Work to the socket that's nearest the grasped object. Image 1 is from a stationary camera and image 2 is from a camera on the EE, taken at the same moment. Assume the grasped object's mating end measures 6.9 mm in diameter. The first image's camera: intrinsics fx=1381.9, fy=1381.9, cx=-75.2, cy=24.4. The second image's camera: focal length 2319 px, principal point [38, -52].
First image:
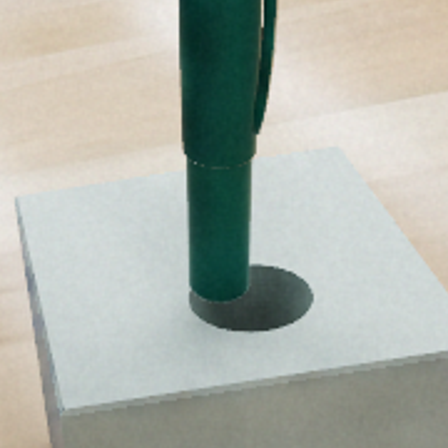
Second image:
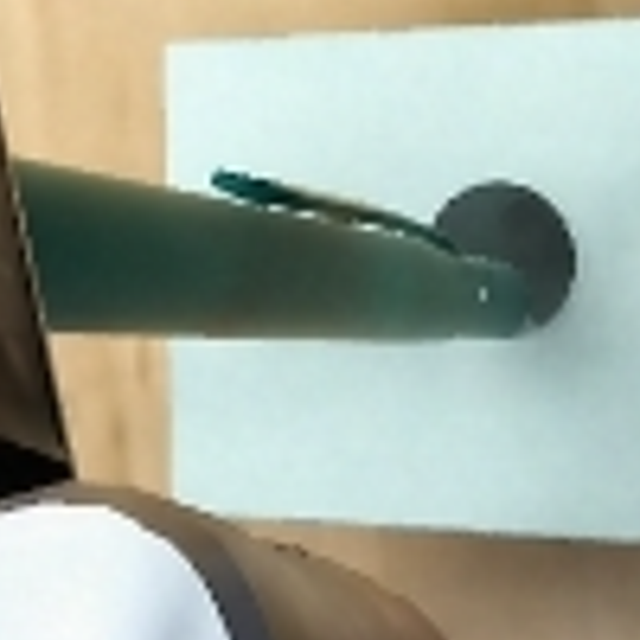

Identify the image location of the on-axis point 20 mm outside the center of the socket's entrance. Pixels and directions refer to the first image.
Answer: [235, 119]
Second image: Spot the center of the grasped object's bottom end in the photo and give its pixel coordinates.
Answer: [495, 300]
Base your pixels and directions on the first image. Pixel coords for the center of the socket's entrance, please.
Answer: [250, 297]
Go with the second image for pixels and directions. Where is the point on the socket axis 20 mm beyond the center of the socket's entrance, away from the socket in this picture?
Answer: [407, 265]
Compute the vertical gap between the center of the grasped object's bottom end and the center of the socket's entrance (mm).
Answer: 1.8 mm
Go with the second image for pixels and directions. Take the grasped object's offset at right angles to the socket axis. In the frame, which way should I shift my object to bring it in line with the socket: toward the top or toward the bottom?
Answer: top
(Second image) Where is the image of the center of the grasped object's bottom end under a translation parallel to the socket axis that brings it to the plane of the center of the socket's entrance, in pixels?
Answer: [502, 299]
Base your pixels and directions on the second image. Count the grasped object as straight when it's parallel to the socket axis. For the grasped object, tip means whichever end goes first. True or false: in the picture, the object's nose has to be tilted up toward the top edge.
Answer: True
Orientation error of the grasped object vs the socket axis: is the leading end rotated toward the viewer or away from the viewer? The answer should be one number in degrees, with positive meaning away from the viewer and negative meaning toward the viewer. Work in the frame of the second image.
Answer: 4
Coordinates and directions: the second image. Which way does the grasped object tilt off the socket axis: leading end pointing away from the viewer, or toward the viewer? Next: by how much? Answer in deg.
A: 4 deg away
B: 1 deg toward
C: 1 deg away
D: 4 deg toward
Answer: A
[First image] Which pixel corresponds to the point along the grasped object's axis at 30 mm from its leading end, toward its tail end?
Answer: [220, 17]
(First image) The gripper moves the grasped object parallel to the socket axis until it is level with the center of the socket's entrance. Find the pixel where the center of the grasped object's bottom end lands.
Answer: [220, 302]
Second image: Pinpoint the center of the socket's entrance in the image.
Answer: [499, 259]
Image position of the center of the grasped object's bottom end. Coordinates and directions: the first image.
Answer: [218, 287]
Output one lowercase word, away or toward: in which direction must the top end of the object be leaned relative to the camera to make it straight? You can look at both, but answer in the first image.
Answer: away
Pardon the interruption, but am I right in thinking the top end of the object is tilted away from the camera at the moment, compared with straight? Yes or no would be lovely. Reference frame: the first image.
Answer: No
